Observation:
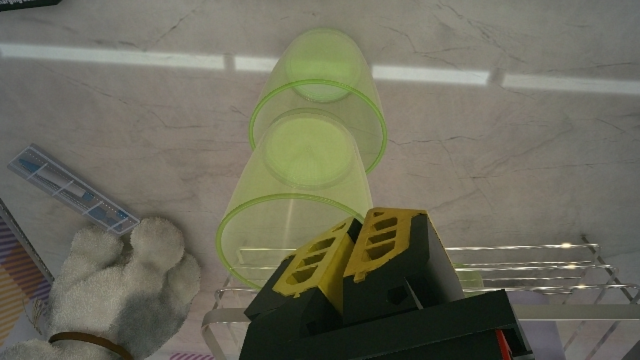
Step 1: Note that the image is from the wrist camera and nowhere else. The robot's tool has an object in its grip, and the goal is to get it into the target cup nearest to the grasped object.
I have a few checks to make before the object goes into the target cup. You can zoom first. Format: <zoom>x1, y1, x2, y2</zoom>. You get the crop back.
<zoom>130, 30, 440, 340</zoom>
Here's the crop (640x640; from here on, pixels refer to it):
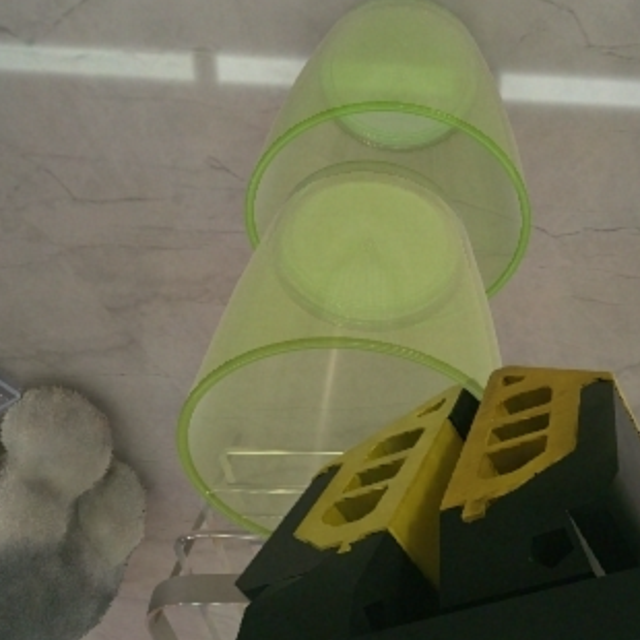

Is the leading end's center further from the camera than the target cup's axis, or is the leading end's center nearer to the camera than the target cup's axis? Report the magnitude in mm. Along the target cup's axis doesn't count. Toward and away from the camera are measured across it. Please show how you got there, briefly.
Leading end at [370, 238], target cup at [387, 229]
Gap along the axis ≈ 8.7 mm
Pushed straight in, it lands at [372, 219]
Its miss has a component of 9.0 px nearer to the camera
Scale that way ≈ 2.71 px/mm
Offset = 9.0 / 2.71 = 3.3 mm
Answer: nearer, 3.3 mm

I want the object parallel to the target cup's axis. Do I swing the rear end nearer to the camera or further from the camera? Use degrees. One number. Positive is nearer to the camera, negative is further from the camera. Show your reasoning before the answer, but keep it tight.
Leading end at [370, 238]
50 mm back along its center line: [357, 366]
If it were straight, that would be at [357, 370]
The difference has a component of 3.8 px nearer to the camera
At about 2.8 px/mm, that's 3.8 / 2.8 = 1.4 mm
Its rear end leans asin(1.4 / 50) = 2° that way, so its leading end points further from the camera
Answer: -2

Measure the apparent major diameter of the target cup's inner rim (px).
270 px

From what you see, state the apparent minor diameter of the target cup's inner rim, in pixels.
211 px

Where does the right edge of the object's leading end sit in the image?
[465, 247]

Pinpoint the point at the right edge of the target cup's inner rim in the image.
[520, 242]

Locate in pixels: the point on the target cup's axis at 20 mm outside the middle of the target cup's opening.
[383, 275]

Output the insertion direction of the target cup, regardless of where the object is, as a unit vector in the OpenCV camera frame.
[0.05, -0.69, 0.72]

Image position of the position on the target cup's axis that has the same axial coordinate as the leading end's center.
[385, 249]
